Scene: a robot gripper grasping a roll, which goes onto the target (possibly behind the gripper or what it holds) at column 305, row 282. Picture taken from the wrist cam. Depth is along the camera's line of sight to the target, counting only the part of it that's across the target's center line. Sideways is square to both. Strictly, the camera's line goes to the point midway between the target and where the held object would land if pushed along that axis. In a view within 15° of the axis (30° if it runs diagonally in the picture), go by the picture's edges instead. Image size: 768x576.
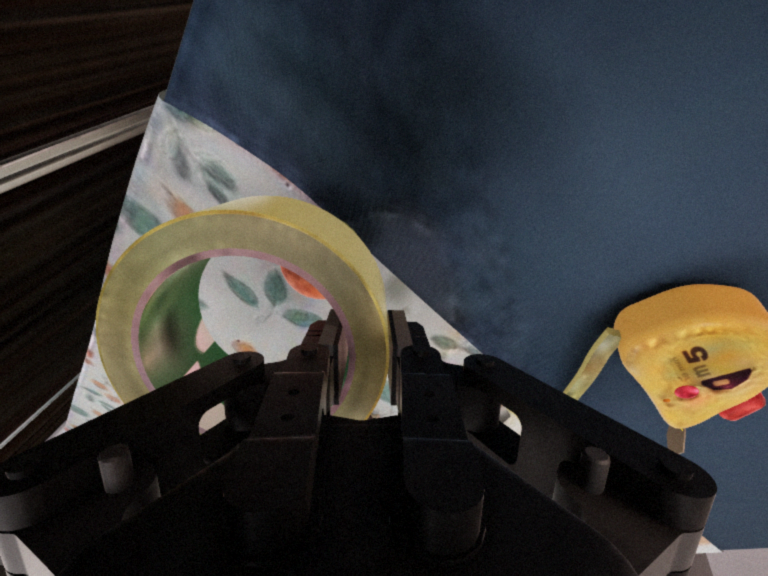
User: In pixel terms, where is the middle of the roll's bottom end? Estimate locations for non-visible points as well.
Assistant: (277, 306)
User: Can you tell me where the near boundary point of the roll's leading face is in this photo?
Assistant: (337, 217)
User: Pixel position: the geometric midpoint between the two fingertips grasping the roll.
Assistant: (367, 338)
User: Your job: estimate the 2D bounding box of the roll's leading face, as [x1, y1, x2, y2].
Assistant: [167, 195, 386, 398]
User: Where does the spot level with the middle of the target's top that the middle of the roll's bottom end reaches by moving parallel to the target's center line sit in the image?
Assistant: (302, 272)
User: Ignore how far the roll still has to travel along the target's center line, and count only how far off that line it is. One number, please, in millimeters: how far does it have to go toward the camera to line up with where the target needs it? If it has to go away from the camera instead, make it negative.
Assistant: -5.5 mm
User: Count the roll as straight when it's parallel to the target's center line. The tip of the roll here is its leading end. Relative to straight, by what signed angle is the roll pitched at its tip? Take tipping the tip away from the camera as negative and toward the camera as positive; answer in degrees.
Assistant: -26°
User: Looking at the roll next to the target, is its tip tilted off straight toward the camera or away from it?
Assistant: Its tip is tilted off away from the camera.
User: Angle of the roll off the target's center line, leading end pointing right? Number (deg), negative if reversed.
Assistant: -1
